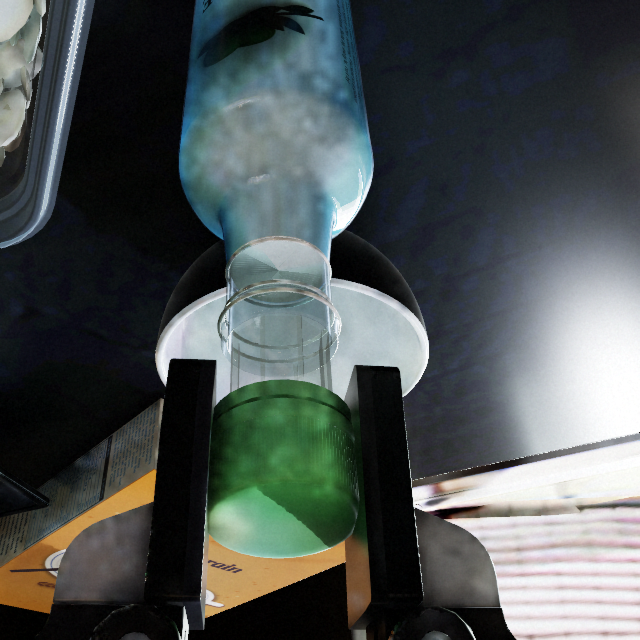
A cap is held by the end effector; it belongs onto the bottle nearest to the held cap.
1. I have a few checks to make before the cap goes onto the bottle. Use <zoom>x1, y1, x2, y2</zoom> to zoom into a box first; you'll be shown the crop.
<zoom>60, 240, 430, 610</zoom>
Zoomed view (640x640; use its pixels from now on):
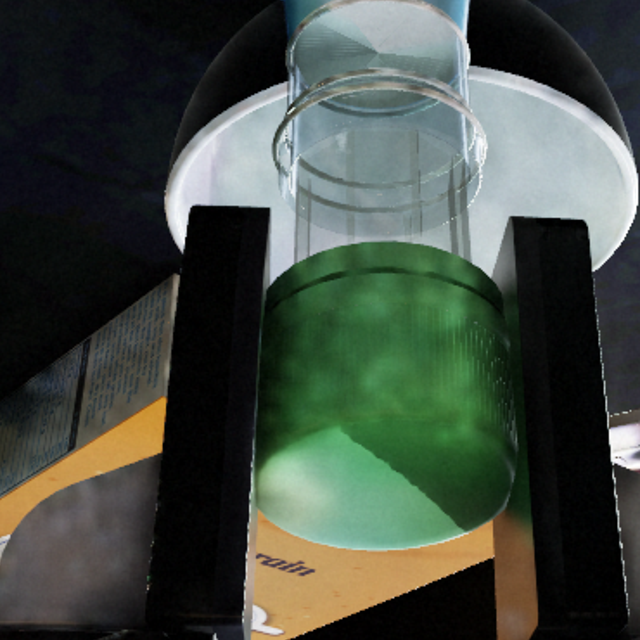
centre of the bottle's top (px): (382, 282)
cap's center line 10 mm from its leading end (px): (383, 406)
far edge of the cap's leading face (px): (383, 391)
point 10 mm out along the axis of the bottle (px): (384, 364)
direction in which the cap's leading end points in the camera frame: [-0.05, -0.70, 0.71]
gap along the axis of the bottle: 10 mm
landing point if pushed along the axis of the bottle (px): (380, 237)

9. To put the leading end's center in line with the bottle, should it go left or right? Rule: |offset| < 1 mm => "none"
none

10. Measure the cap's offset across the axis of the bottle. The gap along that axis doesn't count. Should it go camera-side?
No.

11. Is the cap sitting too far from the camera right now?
No

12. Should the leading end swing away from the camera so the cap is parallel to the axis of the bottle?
no

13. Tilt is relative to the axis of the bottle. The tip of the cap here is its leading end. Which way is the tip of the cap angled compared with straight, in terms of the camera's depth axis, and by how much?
Away from the camera, 7.7°
